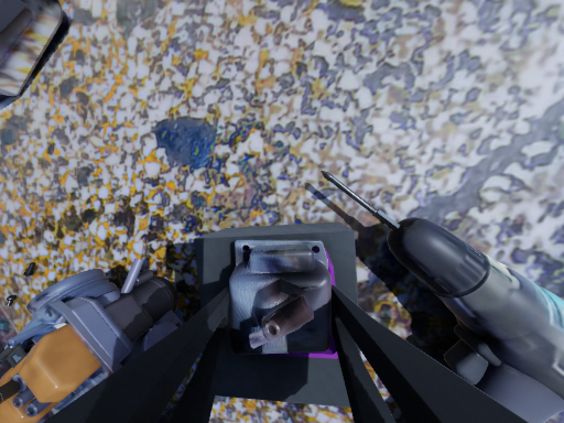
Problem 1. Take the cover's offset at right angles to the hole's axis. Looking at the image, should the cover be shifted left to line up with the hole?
No

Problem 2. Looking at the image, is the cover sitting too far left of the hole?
Yes

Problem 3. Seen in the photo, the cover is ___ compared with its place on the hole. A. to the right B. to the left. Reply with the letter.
B

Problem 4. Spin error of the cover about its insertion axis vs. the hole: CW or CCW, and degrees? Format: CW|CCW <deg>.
CW 5

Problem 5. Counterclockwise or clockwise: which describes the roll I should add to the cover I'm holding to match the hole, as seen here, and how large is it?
Counterclockwise, 5°.

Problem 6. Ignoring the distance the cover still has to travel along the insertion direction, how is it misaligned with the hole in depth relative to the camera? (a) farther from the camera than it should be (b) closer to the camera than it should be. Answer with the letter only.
b

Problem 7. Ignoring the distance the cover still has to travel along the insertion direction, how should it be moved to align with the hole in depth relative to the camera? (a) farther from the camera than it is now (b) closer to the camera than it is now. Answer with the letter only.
a

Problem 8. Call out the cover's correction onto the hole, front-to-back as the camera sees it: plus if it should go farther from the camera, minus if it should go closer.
+10.4 mm

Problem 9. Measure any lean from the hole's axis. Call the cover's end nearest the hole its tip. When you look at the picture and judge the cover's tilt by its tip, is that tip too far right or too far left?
The tip is too far left.

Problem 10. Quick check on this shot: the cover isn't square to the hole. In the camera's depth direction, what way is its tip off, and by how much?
Away from the camera, 2°

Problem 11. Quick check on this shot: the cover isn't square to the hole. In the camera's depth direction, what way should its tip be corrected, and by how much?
Toward the camera, 2°

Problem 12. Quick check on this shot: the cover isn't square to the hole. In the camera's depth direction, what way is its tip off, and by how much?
Away from the camera, 2°
